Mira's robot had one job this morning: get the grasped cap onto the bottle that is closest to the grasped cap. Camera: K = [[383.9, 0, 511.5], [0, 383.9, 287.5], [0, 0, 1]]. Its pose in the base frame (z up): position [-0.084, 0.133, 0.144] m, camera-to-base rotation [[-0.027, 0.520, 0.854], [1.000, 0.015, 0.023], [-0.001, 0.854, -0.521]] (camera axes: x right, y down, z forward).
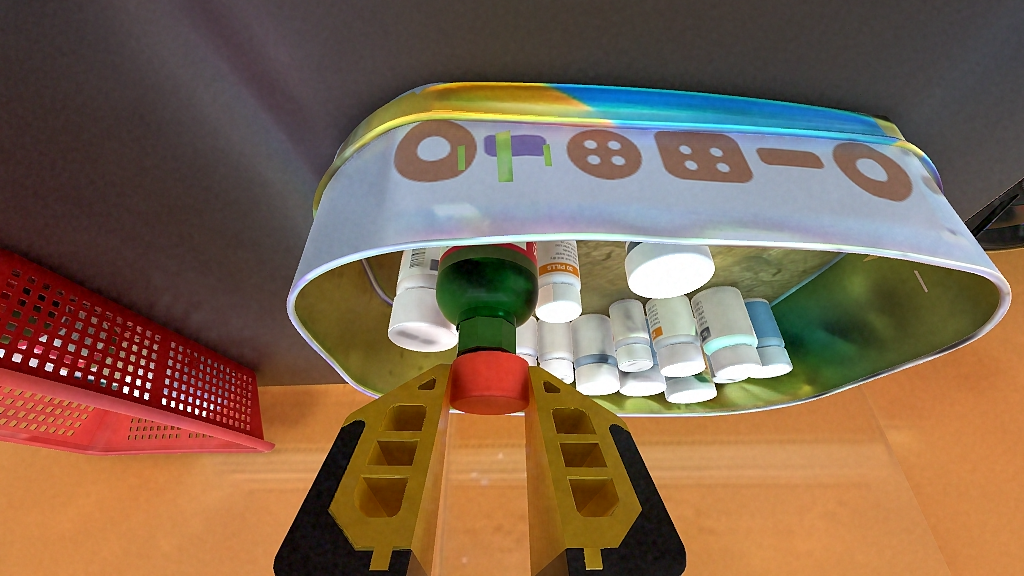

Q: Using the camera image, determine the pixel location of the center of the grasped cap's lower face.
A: (490, 364)

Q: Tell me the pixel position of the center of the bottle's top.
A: (486, 357)

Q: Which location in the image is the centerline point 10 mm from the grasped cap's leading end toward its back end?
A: (490, 392)

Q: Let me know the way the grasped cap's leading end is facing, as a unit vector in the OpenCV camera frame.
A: [0.00, -0.85, 0.52]

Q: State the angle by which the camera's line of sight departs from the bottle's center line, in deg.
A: 69

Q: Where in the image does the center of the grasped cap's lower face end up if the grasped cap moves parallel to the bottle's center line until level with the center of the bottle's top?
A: (491, 357)

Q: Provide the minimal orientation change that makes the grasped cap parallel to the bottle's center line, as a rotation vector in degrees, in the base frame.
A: [0, 0, 0]

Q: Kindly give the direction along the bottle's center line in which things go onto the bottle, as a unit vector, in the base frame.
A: [0.00, 0.00, -1.00]

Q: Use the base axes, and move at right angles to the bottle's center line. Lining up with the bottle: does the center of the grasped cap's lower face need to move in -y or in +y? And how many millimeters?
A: 1.8 mm -y
